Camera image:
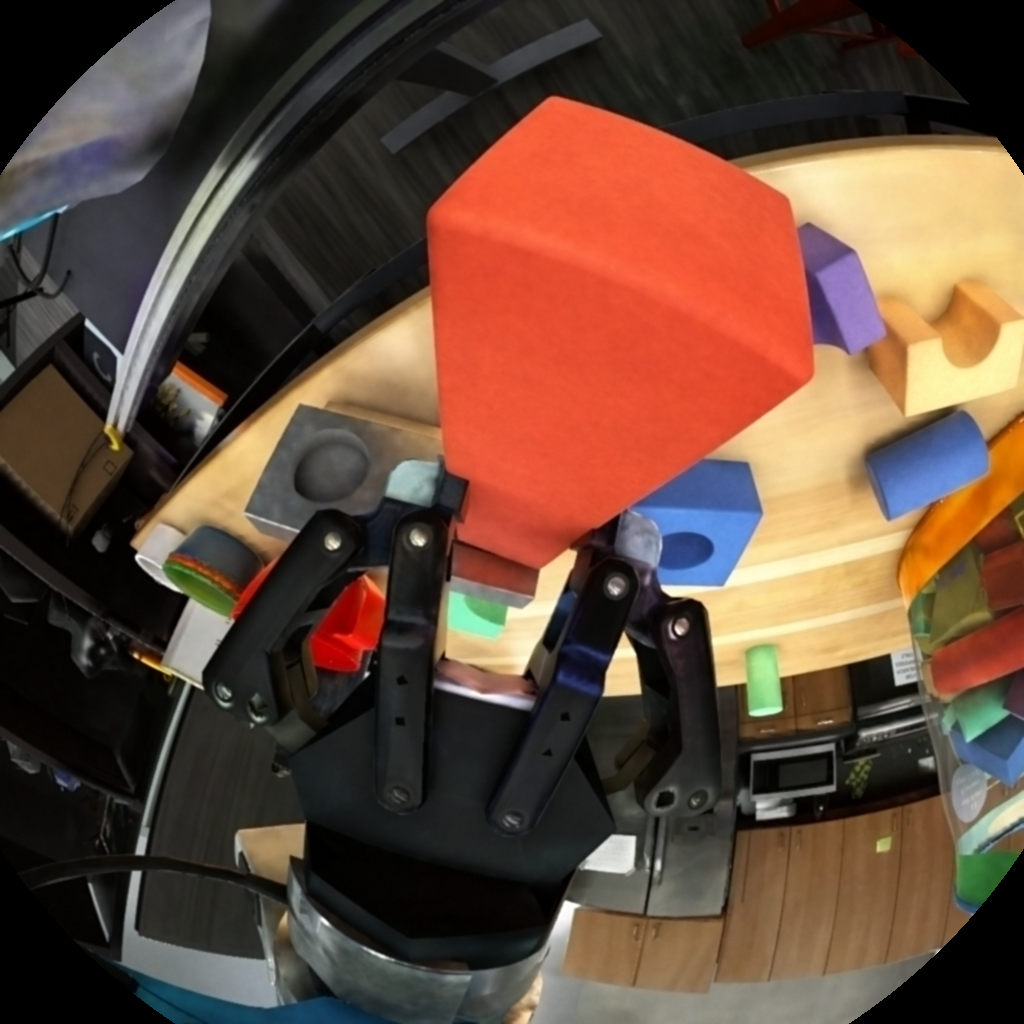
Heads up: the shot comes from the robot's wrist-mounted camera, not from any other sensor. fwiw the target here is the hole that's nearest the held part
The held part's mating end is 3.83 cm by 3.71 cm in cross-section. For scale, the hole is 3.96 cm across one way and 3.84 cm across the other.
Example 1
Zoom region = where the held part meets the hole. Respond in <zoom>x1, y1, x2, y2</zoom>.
<zoom>300, 150, 820, 670</zoom>
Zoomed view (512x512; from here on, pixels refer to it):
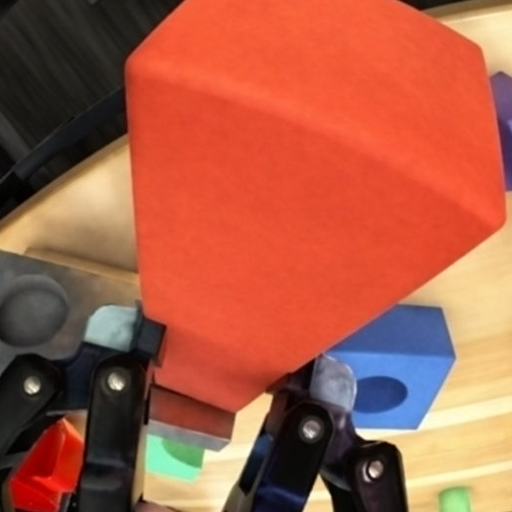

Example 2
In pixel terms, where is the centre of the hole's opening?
(164, 346)

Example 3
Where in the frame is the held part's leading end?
(211, 357)

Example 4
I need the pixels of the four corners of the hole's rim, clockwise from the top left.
(135, 298), (214, 320), (196, 399), (109, 375)

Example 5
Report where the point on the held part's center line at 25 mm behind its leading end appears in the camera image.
(218, 342)

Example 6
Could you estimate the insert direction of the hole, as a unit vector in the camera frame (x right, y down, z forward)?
[-0.20, 0.40, 0.89]

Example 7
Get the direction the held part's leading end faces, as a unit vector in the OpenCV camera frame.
[-0.11, 0.24, 0.97]

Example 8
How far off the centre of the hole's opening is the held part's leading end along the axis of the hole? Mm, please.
5 mm

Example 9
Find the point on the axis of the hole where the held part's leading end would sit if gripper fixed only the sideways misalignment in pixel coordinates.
(165, 341)

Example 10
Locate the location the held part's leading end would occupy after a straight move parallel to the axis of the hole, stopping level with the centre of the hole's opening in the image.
(208, 362)

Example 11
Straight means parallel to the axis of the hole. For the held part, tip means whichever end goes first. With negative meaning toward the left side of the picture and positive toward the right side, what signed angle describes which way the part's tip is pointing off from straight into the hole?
+2.0°

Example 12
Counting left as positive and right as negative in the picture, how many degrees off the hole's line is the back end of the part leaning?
2.0°

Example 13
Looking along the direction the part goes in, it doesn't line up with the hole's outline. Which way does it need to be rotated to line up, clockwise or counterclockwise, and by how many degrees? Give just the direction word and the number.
counterclockwise 6.4

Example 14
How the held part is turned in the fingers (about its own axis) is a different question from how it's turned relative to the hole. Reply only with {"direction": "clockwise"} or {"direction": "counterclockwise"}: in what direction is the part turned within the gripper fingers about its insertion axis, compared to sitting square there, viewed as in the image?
{"direction": "clockwise"}

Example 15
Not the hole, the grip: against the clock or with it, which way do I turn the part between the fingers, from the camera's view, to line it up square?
against

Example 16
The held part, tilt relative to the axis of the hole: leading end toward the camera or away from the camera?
away

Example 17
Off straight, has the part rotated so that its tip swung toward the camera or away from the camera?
Away from the camera
